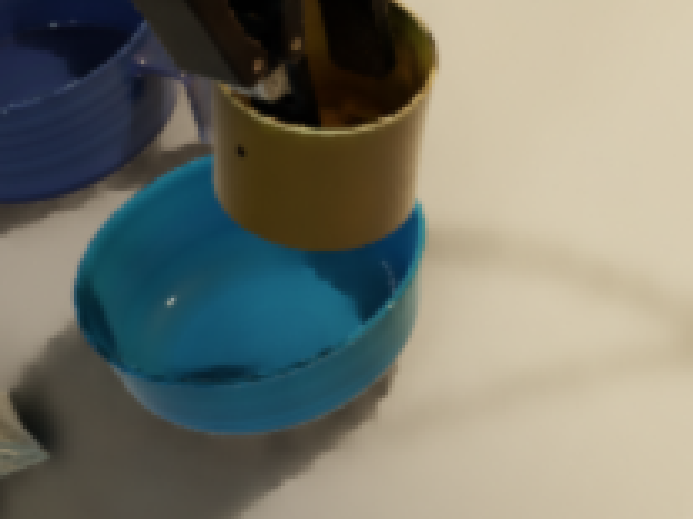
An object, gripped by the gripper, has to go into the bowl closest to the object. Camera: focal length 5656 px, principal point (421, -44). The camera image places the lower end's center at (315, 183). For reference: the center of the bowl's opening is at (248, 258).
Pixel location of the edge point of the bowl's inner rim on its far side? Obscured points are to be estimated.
(216, 155)
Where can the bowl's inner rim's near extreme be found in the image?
(281, 367)
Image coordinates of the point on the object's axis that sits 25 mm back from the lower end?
(318, 125)
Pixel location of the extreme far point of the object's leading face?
(296, 113)
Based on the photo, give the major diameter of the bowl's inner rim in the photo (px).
347
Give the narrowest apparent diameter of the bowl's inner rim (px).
220
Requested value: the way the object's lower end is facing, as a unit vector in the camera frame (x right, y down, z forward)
[-0.04, 0.75, 0.66]
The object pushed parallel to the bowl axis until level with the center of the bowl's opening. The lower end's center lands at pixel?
(345, 278)
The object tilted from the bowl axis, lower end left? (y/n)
Yes
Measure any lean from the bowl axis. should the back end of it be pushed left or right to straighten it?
left
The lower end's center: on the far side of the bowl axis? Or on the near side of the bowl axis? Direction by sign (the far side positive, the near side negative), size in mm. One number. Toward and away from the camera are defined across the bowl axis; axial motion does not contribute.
-24.3
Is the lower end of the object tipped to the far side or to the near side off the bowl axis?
Far side
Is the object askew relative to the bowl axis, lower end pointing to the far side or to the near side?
Far side
